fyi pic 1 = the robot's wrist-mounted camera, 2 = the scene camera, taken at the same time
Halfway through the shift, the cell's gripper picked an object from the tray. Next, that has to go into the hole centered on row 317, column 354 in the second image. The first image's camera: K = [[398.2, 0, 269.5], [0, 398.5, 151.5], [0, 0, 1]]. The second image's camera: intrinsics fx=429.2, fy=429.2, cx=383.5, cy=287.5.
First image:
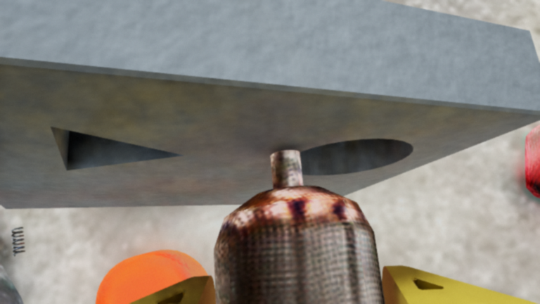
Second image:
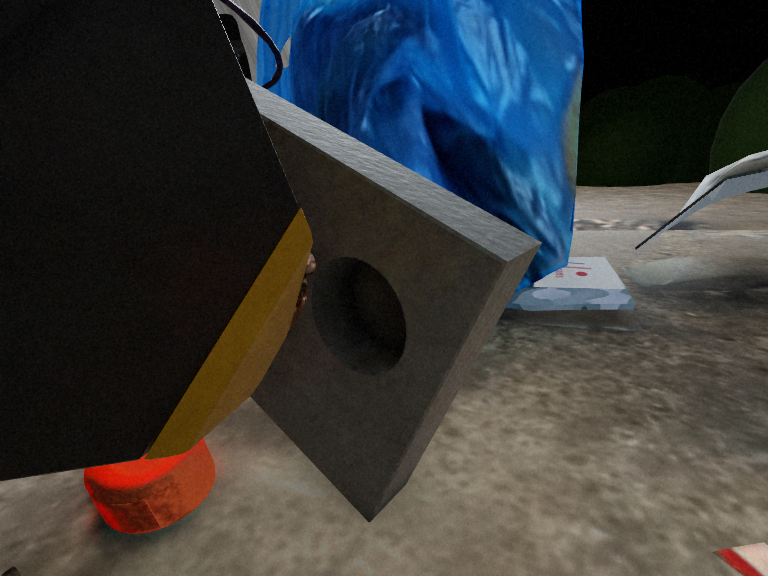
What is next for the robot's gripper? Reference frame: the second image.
Shift the object 19.0 mm toward the bottom of the picture and 9.2 mm nearer to the camera. Then slide it straight in.
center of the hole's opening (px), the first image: (346, 159)
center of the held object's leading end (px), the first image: (285, 154)
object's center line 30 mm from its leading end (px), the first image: (296, 290)
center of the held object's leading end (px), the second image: (307, 262)
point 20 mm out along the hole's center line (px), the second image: (298, 344)
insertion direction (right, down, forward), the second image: [0.62, -0.27, 0.74]
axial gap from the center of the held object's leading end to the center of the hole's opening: 0.8 mm
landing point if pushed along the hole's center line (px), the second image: (309, 261)
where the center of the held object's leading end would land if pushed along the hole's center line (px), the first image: (284, 150)
